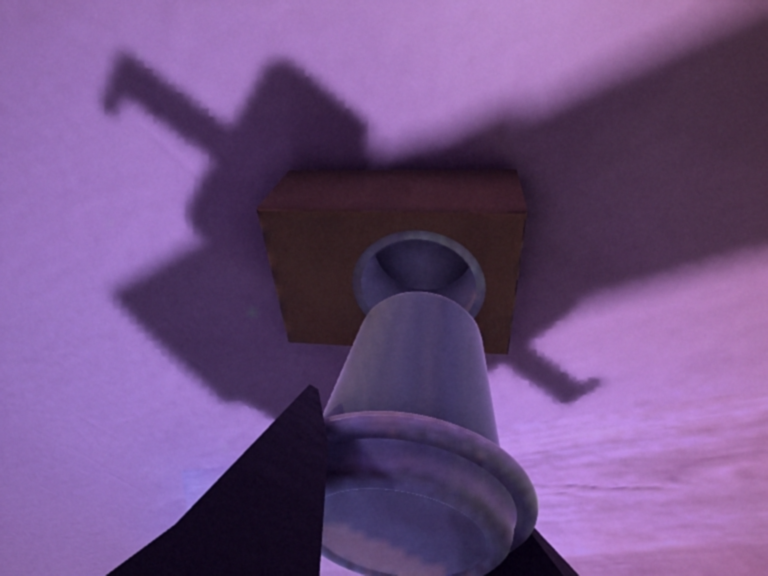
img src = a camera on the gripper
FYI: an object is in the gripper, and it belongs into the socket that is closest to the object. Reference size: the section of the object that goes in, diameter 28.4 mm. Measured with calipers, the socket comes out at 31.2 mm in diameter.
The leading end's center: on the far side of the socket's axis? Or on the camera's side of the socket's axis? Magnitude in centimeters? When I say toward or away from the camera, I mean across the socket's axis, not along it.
Camera's side, 0.9 cm
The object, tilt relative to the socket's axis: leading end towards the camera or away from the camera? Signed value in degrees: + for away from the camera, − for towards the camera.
-1
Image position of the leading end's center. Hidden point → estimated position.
(420, 335)
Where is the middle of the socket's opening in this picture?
(417, 289)
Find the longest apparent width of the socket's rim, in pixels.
115 px
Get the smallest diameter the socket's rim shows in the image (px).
93 px
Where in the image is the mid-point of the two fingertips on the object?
(405, 460)
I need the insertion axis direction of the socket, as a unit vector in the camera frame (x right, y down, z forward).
[0.14, -0.58, 0.80]
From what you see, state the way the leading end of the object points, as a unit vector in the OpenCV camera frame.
[0.15, -0.59, 0.80]
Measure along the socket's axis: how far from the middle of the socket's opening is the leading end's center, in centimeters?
2.8 cm
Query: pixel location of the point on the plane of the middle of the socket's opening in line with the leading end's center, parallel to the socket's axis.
(429, 263)
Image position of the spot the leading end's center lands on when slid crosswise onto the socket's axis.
(407, 363)
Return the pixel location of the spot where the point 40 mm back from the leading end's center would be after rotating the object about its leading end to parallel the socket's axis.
(398, 525)
